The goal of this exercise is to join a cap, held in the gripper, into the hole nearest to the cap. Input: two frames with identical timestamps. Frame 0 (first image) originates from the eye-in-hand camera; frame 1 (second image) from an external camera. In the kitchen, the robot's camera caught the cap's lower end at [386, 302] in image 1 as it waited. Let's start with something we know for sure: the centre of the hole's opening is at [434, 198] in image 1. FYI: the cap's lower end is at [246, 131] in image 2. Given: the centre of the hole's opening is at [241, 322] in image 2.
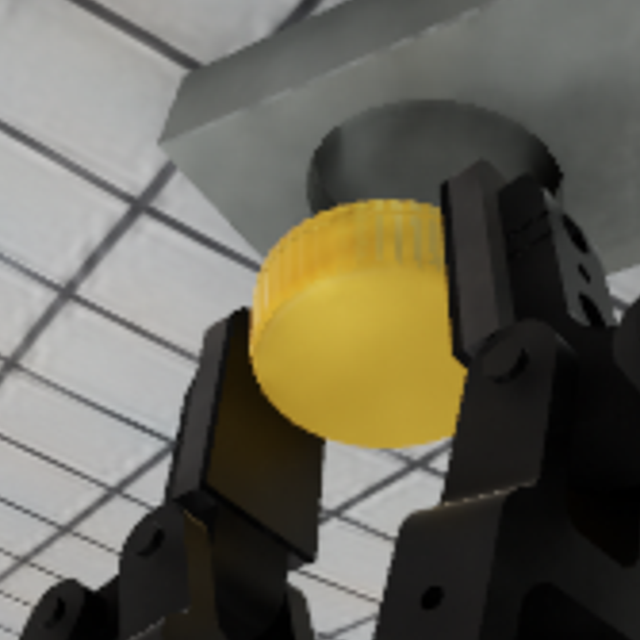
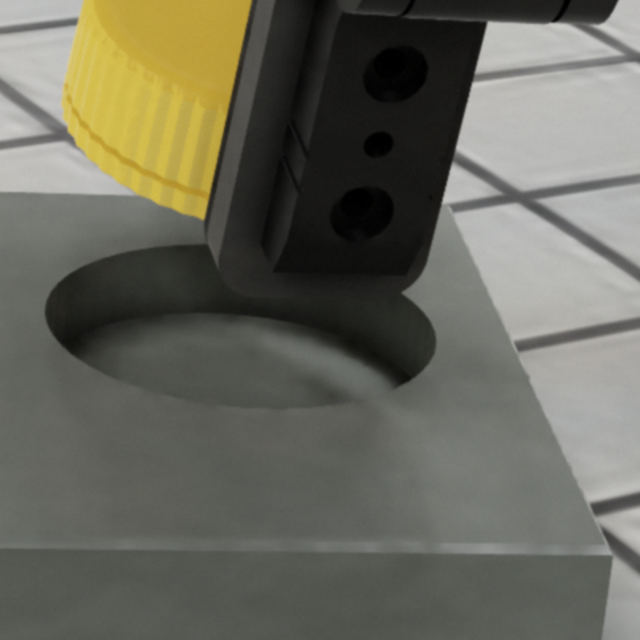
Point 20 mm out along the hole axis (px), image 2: [258, 148]
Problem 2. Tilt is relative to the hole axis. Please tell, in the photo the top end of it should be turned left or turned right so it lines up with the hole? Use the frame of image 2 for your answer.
left
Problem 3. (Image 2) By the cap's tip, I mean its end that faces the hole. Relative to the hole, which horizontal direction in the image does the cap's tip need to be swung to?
Right
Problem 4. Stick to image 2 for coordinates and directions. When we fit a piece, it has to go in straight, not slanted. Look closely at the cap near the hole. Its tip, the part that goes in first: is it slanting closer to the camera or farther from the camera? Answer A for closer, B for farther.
B
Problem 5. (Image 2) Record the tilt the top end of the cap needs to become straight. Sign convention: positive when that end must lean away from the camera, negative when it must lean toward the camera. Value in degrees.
9°
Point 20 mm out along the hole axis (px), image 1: [425, 294]
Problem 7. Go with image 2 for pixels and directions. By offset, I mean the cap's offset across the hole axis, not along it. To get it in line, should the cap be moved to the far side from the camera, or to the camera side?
To the camera side, 6.8 mm.
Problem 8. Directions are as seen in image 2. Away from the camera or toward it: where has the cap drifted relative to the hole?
Away from it
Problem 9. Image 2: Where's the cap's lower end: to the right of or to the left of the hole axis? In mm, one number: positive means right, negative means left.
-1.4
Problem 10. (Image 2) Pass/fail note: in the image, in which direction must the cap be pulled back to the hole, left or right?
Right
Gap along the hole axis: 19.1 mm
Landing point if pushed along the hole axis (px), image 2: [230, 295]
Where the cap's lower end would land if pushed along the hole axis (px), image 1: [398, 212]
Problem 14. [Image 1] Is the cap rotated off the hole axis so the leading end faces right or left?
Left
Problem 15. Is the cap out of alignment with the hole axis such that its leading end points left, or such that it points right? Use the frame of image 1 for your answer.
Left
